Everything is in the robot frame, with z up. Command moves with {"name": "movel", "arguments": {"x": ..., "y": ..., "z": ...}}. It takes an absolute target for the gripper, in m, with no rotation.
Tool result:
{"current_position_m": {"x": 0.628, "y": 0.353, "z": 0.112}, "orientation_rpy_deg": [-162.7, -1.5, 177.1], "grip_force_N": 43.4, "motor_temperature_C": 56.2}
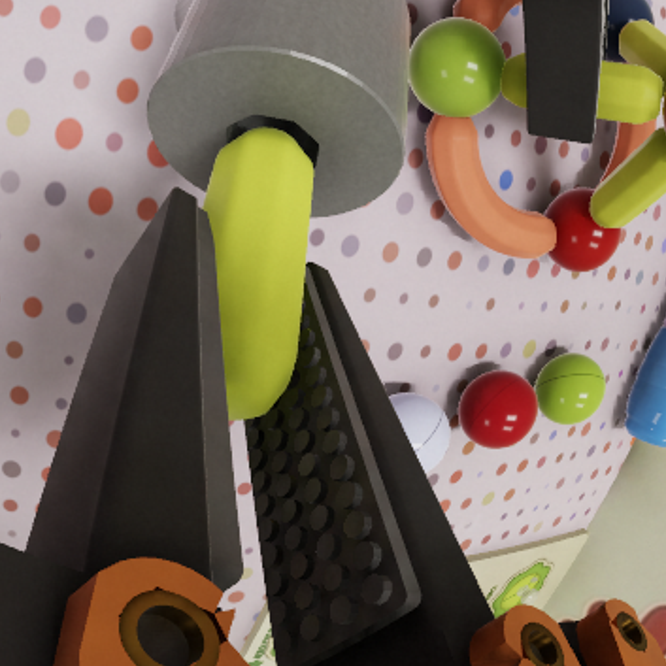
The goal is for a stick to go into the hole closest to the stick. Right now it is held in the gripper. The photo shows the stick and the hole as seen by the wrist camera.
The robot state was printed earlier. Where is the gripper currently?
{"x": 0.628, "y": 0.353, "z": 0.112}
